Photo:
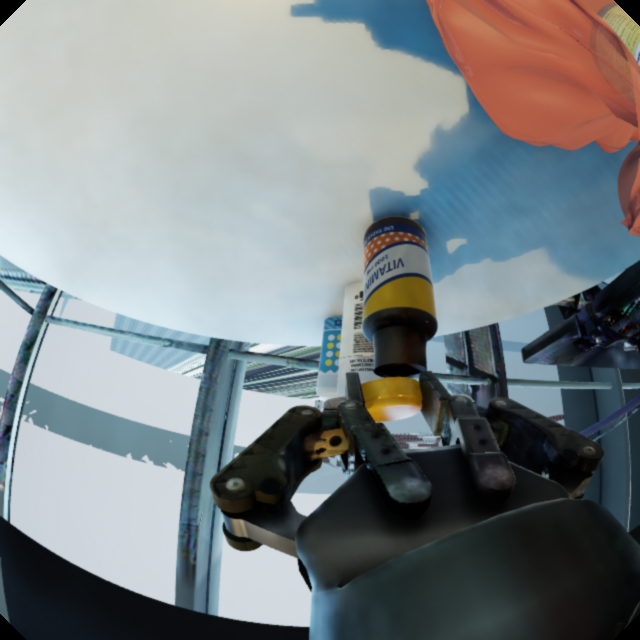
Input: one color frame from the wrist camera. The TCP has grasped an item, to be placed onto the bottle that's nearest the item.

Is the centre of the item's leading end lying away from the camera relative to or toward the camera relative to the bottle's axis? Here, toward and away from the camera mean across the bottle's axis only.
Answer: Away
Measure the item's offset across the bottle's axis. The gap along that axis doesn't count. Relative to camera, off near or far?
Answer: Far
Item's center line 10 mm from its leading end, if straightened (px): [386, 406]
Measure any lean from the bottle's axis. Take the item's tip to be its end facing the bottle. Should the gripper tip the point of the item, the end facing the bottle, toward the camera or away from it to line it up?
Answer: Toward the camera
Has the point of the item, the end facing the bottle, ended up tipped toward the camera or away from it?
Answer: Away from it
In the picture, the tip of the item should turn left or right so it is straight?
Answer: right
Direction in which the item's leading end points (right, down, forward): [-0.01, -0.84, 0.54]
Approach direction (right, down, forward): [0.10, -0.89, 0.44]
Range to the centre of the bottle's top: 17.7 cm
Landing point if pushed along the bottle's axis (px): [387, 374]
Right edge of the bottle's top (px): [427, 371]
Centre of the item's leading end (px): [386, 389]
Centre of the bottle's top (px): [400, 371]
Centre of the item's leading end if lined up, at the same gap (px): [400, 387]
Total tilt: 9.1 degrees
